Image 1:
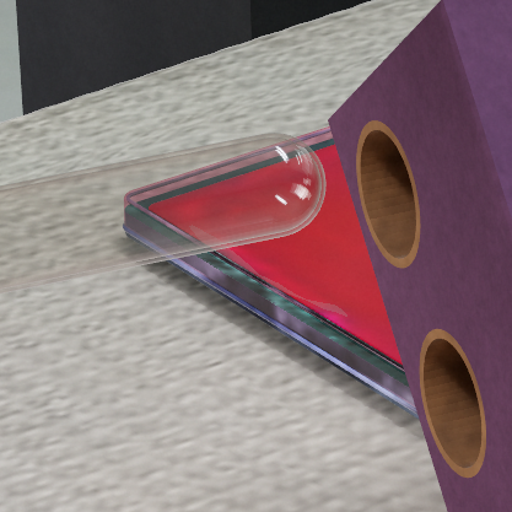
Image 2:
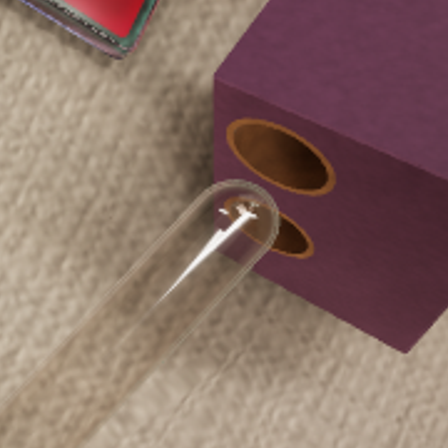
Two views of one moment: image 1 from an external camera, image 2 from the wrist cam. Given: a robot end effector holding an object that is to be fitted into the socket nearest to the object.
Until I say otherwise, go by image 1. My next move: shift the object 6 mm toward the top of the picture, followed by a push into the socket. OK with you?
No. That move goes the wrong way. Swing the object's rear end 7.0 degrees to the near side, pivoting on its leading end. Move the object 6 mm toward the bottom of the picture. Then guide it straight in.
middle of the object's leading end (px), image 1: (323, 175)
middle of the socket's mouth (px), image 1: (387, 194)
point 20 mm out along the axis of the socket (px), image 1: (292, 215)
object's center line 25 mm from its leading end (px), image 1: (197, 200)
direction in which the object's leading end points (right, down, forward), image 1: [0.96, -0.20, 0.21]
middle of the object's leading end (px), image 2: (261, 192)
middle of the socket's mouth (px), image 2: (278, 158)
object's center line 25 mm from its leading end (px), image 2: (190, 268)
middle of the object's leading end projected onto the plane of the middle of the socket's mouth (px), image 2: (291, 151)
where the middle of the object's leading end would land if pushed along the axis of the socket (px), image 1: (383, 162)
